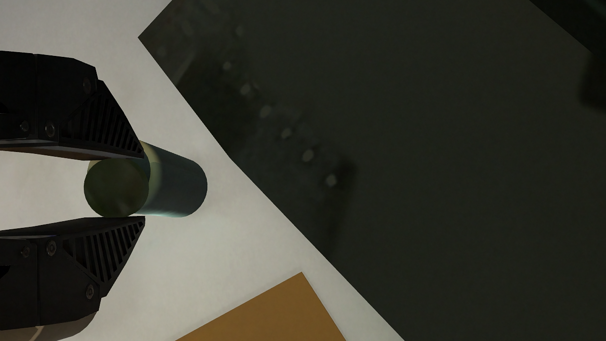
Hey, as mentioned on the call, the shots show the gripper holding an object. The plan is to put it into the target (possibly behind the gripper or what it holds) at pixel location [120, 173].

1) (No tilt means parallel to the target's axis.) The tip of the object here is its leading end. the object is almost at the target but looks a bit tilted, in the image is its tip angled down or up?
its tip is angled up.
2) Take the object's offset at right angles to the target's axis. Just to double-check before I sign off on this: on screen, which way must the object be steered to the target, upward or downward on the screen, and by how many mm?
Upward, 6.2 mm
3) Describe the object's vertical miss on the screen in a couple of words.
Too far down
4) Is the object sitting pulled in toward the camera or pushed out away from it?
Pulled in toward the camera, 18.1 mm.
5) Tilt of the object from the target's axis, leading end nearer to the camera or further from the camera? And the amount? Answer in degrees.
Further, 11°
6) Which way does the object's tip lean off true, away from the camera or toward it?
Away
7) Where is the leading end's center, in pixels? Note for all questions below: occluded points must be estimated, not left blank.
[120, 187]
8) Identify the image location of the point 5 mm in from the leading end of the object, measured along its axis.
[114, 188]
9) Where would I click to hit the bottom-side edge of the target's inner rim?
[111, 206]
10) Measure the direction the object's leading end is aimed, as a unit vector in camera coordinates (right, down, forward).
[0.05, -0.09, 1.00]
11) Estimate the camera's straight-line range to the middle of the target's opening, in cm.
24.9 cm
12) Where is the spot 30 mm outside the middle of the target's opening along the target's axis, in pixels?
[80, 164]
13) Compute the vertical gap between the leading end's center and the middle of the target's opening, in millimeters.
24.7 mm
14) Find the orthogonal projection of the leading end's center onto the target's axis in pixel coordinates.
[88, 165]
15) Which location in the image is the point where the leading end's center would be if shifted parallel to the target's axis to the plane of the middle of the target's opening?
[149, 192]
